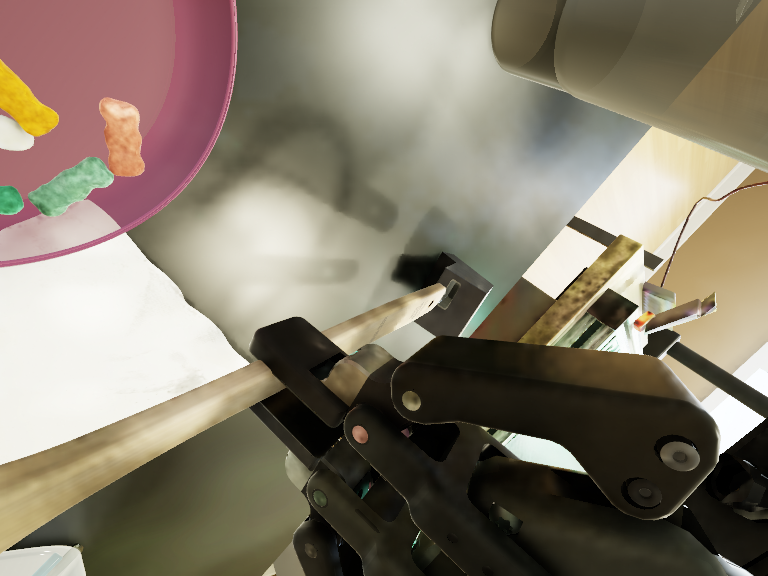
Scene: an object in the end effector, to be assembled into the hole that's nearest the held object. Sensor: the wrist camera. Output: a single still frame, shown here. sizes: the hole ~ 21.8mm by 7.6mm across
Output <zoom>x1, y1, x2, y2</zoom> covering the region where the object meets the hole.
<zoom>380, 230, 480, 330</zoom>
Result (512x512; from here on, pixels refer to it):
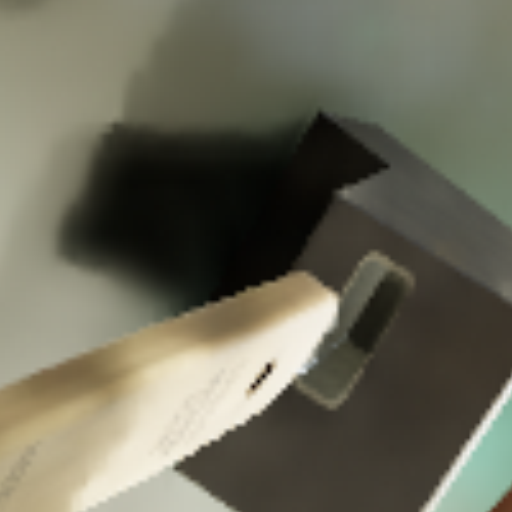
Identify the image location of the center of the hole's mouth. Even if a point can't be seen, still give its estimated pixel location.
(352, 331)
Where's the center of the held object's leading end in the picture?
(296, 332)
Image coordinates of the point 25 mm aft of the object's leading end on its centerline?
(227, 367)
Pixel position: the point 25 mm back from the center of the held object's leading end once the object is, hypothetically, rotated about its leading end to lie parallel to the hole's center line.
(240, 371)
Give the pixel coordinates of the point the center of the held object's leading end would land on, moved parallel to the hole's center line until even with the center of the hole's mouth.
(335, 305)
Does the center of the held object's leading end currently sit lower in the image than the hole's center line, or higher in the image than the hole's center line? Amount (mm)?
3.6 mm higher
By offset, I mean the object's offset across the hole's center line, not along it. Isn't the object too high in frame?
Yes
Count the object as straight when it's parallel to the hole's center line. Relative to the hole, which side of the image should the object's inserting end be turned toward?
Left
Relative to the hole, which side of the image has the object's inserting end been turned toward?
Right
